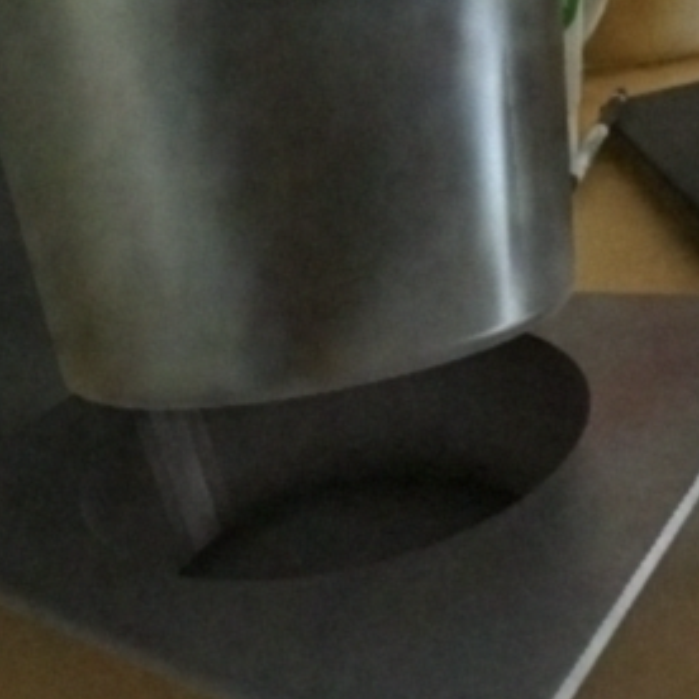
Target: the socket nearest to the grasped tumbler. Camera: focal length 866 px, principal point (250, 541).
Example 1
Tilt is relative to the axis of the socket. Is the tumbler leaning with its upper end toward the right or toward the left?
Its upper end is leaning toward the right.
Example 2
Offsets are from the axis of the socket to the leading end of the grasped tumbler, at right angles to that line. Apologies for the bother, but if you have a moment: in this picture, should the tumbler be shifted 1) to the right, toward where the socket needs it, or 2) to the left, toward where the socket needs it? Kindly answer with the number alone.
2
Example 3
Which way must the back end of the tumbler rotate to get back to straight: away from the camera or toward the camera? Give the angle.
Toward the camera, 10°
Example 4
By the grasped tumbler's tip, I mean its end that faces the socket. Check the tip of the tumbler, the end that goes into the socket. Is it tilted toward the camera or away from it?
Toward the camera
